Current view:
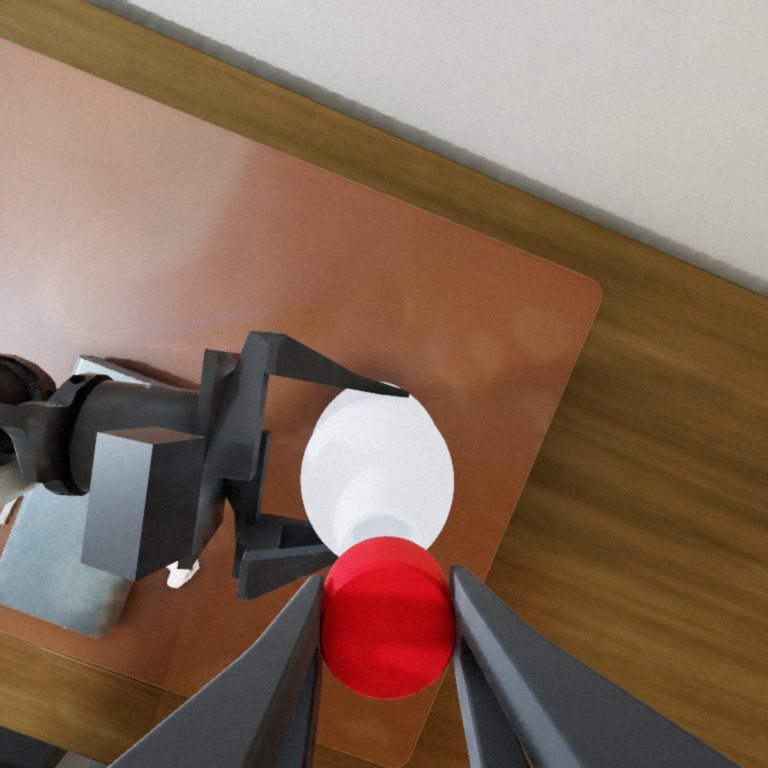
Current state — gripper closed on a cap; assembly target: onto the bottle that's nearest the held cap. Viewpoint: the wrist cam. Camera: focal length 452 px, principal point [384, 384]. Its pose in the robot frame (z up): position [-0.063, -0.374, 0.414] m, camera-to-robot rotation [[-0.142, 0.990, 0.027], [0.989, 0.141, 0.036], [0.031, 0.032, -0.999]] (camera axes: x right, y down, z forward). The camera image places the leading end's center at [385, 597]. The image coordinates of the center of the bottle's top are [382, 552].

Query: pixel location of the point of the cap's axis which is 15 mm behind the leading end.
[388, 632]
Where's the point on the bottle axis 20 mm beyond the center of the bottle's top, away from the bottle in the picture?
[385, 584]
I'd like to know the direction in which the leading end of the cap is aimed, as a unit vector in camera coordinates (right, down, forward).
[-0.03, -0.03, 1.00]
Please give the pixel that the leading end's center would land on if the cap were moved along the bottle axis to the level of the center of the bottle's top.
[383, 562]
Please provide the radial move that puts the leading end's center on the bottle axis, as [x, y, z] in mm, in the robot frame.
[-3.0, -0.6, 0.0]
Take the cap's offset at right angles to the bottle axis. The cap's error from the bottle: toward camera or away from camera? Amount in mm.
Away from camera, 3.1 mm.
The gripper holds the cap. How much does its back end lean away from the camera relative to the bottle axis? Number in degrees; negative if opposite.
0
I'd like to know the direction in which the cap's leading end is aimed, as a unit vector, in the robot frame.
[0.00, 0.00, -1.00]
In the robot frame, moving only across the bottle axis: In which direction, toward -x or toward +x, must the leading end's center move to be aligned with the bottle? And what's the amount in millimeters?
-x, 3.0 mm
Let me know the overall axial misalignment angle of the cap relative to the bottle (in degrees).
0°
